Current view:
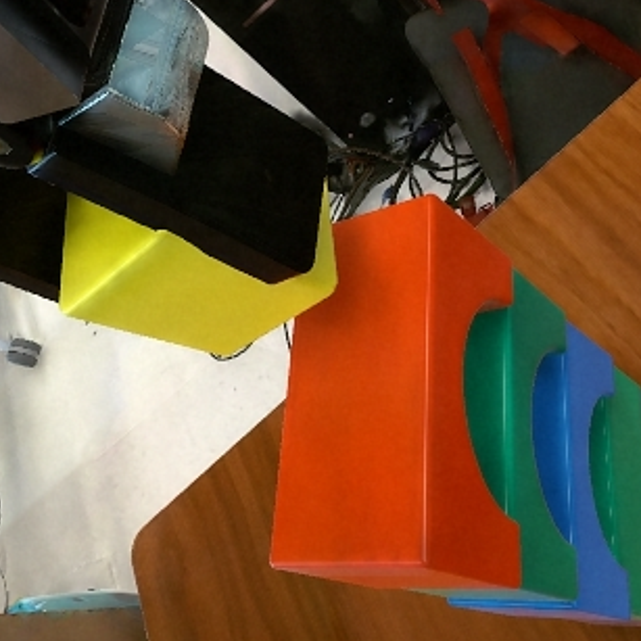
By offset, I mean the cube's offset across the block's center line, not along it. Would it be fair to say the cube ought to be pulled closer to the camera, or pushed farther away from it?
pulled

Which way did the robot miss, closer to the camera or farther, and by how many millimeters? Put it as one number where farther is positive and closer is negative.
+15 mm

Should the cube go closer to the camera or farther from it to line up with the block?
Closer

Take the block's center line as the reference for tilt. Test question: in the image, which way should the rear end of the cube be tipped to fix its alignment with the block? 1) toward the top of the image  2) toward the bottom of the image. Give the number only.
1

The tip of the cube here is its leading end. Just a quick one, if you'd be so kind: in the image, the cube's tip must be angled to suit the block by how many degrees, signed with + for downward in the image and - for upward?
+9°

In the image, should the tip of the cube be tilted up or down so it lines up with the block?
down

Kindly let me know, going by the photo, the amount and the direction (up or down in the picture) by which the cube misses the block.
Up, 11 mm

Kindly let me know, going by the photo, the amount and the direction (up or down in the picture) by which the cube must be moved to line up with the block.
Down, 11 mm

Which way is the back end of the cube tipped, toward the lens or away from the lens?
Away from the lens

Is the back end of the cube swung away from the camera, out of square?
Yes

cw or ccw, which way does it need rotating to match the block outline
cw
